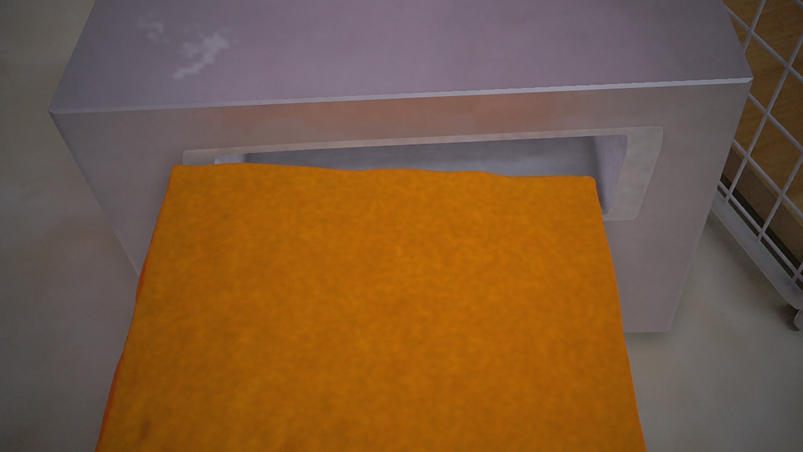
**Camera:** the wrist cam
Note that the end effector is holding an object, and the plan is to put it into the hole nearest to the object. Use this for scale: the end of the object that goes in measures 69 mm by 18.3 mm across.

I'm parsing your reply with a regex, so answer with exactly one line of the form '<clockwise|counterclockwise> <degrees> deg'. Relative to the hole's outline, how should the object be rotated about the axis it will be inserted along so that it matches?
counterclockwise 7 deg

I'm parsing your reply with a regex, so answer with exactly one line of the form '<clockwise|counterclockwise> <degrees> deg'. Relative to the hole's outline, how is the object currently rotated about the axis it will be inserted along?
clockwise 7 deg

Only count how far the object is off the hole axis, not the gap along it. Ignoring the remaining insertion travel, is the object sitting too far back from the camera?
No.

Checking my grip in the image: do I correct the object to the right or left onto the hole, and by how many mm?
Right, 6.5 mm

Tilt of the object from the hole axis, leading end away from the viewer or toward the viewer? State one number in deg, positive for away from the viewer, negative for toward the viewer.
0
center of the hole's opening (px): (415, 184)
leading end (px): (377, 202)
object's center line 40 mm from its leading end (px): (365, 426)
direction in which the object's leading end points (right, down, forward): [0.02, -0.77, 0.64]
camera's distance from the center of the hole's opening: 14.1 cm
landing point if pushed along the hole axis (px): (379, 168)
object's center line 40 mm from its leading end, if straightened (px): (366, 426)
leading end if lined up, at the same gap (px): (415, 218)
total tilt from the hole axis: 0°
